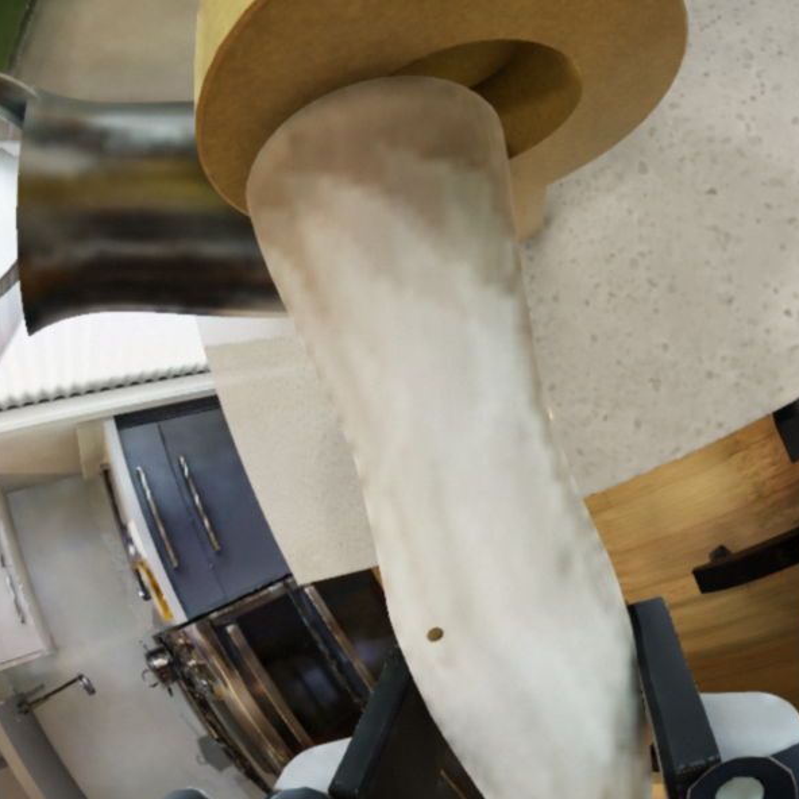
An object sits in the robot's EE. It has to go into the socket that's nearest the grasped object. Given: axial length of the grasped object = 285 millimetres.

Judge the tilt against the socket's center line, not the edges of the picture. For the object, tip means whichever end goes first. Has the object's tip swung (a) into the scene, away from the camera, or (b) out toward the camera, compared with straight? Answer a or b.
b
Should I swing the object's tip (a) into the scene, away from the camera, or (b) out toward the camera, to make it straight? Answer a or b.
a
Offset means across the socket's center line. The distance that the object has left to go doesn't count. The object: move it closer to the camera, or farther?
Farther
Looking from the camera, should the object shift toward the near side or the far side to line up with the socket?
Far side
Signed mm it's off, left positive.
18.1 mm
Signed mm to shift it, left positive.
-18.1 mm
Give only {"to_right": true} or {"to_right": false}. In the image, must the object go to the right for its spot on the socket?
{"to_right": true}
